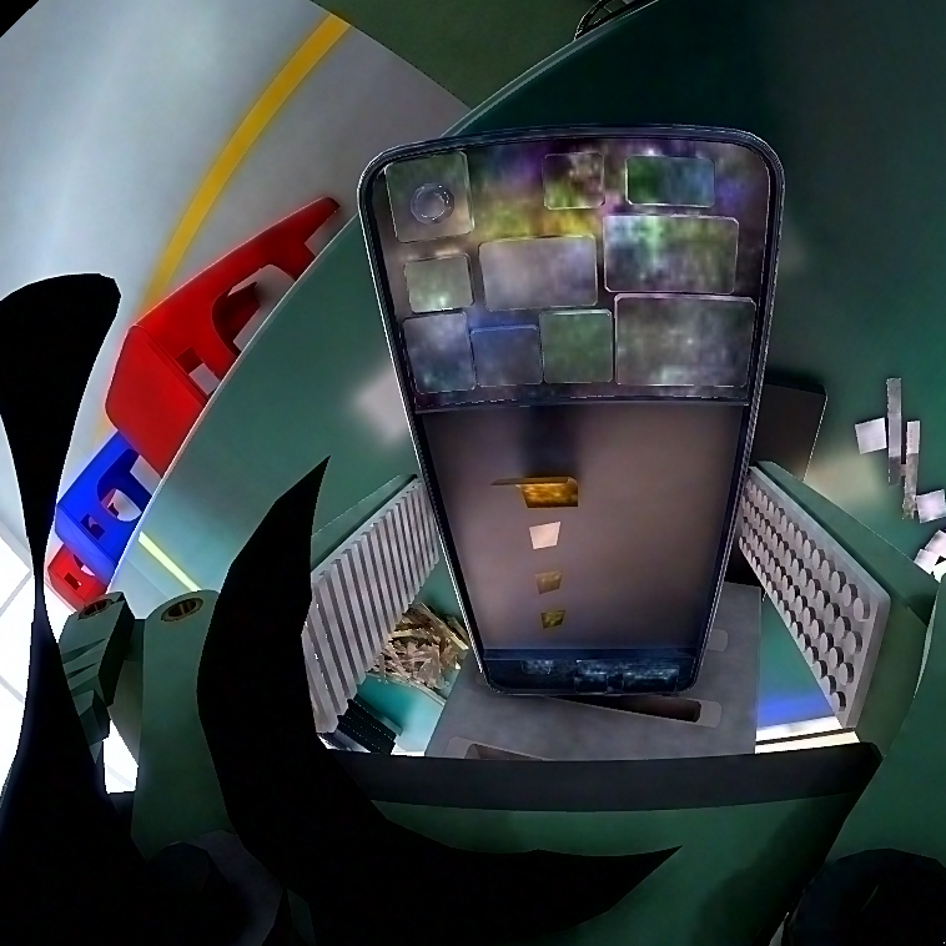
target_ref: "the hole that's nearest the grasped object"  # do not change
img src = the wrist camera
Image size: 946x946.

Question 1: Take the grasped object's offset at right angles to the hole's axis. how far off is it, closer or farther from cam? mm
farther, 1.5 mm
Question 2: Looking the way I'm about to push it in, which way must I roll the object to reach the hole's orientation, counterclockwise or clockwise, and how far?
Clockwise, 12.2°.
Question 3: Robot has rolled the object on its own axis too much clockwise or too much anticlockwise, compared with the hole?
anticlockwise
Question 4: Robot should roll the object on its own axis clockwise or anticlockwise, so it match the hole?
clockwise
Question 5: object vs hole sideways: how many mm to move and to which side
1.7 mm, right
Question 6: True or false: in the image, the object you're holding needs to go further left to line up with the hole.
False
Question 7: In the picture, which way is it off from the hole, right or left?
left
